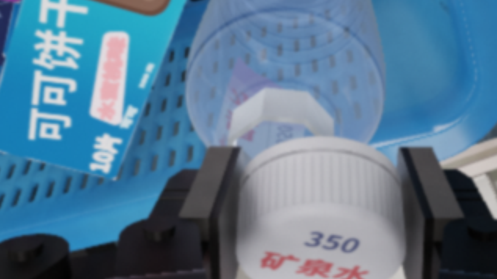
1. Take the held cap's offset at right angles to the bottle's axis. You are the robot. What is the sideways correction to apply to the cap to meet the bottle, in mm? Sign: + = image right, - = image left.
-9 mm
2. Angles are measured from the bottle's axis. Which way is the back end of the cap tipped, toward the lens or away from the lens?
Away from the lens
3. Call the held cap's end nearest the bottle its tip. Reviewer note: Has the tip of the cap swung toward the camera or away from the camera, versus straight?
The tip has swung 17° toward the camera.
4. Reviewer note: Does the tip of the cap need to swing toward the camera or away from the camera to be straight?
The tip needs to swing 17° away from the camera.
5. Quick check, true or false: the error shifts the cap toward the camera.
True
